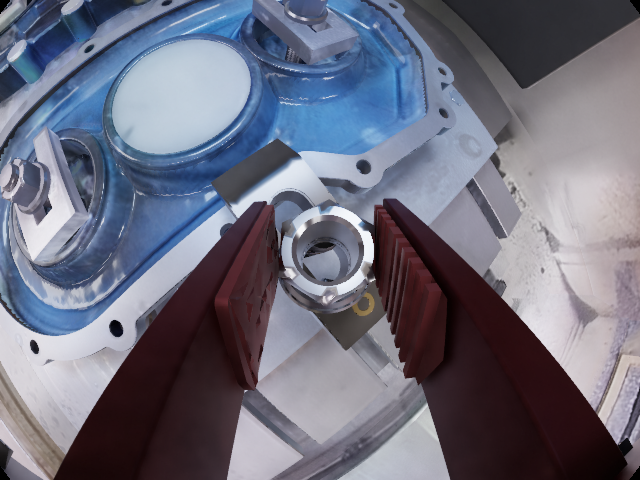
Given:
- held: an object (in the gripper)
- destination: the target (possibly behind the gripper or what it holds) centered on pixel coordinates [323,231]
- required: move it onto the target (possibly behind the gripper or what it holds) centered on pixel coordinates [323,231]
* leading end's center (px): (325, 264)
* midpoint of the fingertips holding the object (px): (326, 237)
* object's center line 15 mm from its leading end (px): (326, 256)
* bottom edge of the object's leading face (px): (325, 313)
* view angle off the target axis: 16.6 deg
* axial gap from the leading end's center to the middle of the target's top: 5.8 mm
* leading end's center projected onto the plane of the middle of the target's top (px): (321, 265)
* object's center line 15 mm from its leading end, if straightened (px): (339, 263)
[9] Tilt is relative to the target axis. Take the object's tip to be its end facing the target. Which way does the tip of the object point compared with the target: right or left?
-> Right
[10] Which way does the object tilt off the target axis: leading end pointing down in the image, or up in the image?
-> down
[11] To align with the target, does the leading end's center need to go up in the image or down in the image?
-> up
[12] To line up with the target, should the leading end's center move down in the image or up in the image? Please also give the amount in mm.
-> 12.0 mm up
